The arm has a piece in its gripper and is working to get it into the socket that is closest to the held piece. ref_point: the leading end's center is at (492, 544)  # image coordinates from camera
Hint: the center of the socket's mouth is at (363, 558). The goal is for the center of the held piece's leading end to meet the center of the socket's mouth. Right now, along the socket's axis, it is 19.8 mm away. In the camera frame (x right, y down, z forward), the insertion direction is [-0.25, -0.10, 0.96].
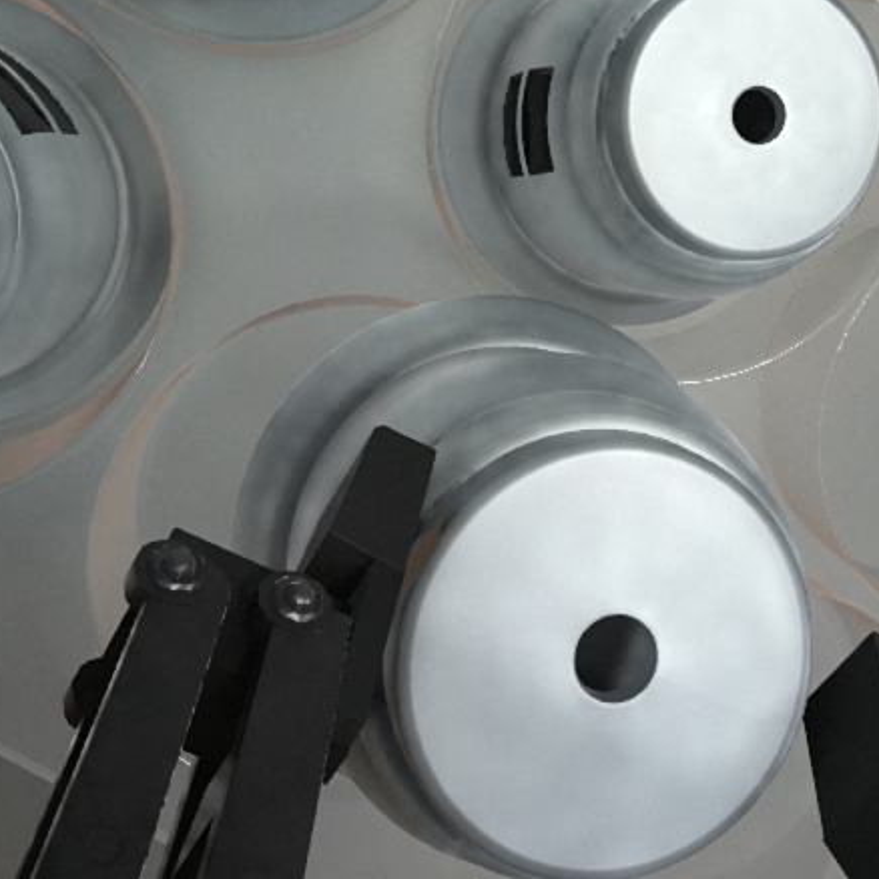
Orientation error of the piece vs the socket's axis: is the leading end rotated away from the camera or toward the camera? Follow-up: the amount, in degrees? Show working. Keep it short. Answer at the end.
If it were straight, the piece would be seen about 21° from end-on
It's seen about 13° from end-on
Its rear end leans 21 - 13 = 8° toward the camera, so its leading end points away from the camera
Final answer: away, 8°

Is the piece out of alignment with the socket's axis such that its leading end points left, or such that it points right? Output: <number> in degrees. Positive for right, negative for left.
-3

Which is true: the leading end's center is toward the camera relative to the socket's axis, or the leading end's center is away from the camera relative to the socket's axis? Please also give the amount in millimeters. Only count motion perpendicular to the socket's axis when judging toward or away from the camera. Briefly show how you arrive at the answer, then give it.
Leading end at (492, 544), socket at (363, 558)
Gap along the axis ≈ 19.8 mm
Pushed straight in, it lands at (476, 513)
Its miss has a component of 7.9 px toward the camera
Scale that way ≈ 4.81 px/mm
Offset = 7.9 / 4.81 = 1.6 mm
Final answer: toward, 1.6 mm
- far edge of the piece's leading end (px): (562, 783)
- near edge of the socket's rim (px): (289, 312)
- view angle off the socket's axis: 19°
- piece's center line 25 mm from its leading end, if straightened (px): (515, 594)
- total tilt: 10°
